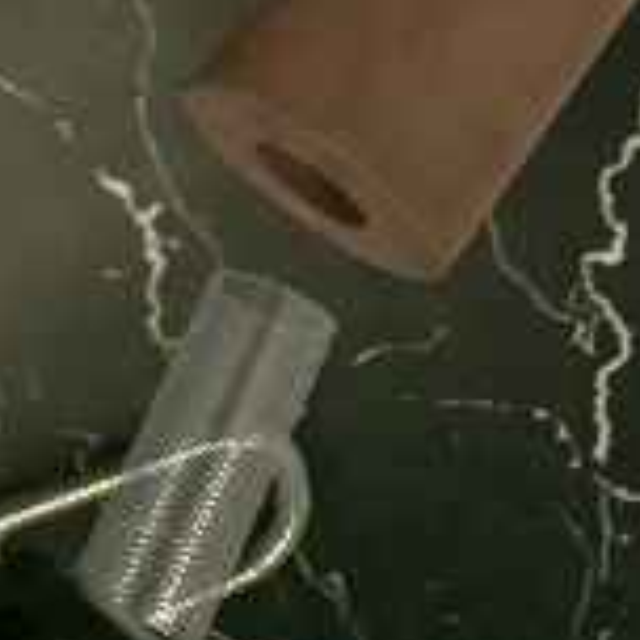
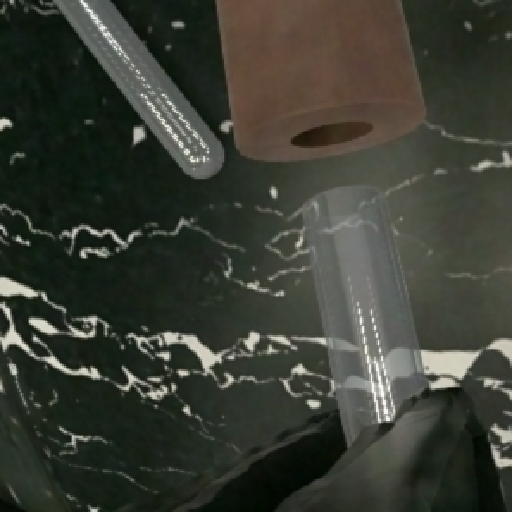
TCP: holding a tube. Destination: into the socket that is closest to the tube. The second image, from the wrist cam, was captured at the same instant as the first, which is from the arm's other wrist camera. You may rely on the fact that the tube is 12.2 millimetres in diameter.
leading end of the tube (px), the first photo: (273, 303)
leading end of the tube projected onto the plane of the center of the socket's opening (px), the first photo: (345, 203)
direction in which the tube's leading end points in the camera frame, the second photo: [-0.20, -0.92, 0.33]
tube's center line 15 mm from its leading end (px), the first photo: (205, 456)
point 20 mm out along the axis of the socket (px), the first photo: (182, 360)
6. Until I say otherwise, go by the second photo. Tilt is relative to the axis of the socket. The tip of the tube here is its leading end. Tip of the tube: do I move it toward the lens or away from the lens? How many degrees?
Toward the lens, 14°
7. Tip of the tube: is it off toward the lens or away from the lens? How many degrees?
Away from the lens, 14°
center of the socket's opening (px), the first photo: (310, 186)
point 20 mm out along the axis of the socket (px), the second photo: (356, 262)
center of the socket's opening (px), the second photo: (332, 135)
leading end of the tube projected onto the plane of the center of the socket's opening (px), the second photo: (329, 127)
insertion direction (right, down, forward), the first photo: [0.57, -0.78, 0.26]
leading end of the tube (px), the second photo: (343, 203)
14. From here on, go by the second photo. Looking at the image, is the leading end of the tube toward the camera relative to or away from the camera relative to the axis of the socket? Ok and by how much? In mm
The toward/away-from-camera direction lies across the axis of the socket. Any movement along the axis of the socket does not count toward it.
toward, 4.5 mm
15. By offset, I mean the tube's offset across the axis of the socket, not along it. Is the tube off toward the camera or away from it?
toward
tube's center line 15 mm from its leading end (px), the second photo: (363, 303)
